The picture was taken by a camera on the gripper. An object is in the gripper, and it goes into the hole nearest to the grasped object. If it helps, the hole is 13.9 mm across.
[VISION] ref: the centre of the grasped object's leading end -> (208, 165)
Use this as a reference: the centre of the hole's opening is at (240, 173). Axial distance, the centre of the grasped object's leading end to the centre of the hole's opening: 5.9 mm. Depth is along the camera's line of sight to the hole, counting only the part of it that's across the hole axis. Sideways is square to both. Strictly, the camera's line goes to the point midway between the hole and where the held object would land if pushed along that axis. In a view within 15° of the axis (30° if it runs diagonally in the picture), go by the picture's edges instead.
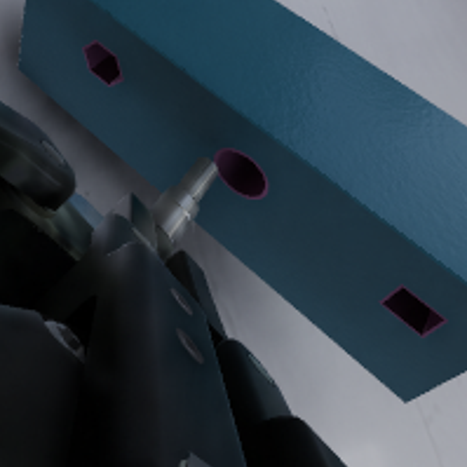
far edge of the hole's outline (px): (229, 185)
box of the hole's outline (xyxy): [216, 151, 265, 196]
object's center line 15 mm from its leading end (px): (173, 212)
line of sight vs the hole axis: 54°
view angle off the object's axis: 60°
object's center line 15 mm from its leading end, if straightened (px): (172, 207)
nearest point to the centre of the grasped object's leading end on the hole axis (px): (228, 189)
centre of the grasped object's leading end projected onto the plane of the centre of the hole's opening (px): (221, 150)

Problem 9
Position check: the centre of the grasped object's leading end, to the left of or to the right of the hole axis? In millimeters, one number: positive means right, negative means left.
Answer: -7.0

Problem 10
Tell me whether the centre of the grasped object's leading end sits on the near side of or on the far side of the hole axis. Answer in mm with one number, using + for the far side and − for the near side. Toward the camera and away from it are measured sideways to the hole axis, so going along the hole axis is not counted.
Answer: -2.1
